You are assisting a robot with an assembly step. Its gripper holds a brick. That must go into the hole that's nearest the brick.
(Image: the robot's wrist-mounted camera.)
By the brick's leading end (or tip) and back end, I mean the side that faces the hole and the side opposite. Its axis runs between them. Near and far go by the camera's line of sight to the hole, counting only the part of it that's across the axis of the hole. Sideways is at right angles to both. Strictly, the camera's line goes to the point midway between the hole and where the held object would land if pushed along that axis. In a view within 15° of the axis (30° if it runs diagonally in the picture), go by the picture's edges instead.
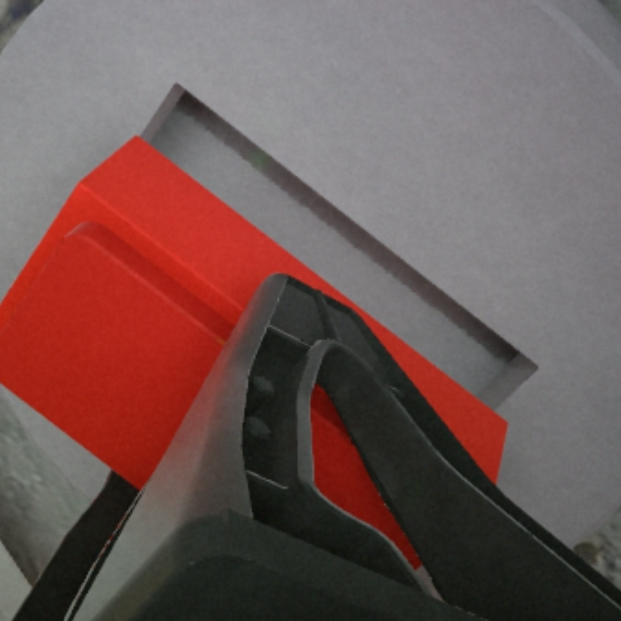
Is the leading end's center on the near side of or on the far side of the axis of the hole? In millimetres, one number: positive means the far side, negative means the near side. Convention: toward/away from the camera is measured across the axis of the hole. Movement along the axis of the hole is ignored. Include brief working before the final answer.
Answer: Leading end at (259, 355), hole at (289, 306)
Gap along the axis ≈ 19.0 mm
Pushed straight in, it lands at (294, 299)
Its miss has a component of 8.5 px to the near side
Scale that way ≈ 5.55 px/mm
Offset = 8.5 / 5.55 = 1.5 mm
Final answer: -1.5
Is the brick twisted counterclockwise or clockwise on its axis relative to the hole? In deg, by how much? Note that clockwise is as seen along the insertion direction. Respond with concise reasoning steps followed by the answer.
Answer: Across its leading end, its midline runs from (80, 217) to (436, 492)
Matched to the hole, that would run from (80, 217) to (435, 492)
So it's rolled about 0°
Final answer: 0°
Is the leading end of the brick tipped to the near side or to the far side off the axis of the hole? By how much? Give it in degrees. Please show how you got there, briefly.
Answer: If it were straight, the brick would be seen about 33° from end-on
It's seen about 32° from end-on
Its back end leans 33 - 32 = 1° to the near side, so its leading end points to the far side
Final answer: Far side, 1°
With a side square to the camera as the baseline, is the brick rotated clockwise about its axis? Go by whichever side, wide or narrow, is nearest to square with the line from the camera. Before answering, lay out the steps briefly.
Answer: Across its leading end, its midline runs from (80, 217) to (436, 492)
Square to the camera, that would run from (67, 239) to (453, 472)
So it's rolled about 8° clockwise
Final answer: Yes
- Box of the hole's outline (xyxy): [63, 81, 540, 507]
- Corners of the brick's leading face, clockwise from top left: (135, 133), (510, 423), (369, 554), (30, 293)
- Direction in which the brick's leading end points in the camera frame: [0.31, -0.44, 0.84]
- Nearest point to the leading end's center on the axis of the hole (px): (254, 362)
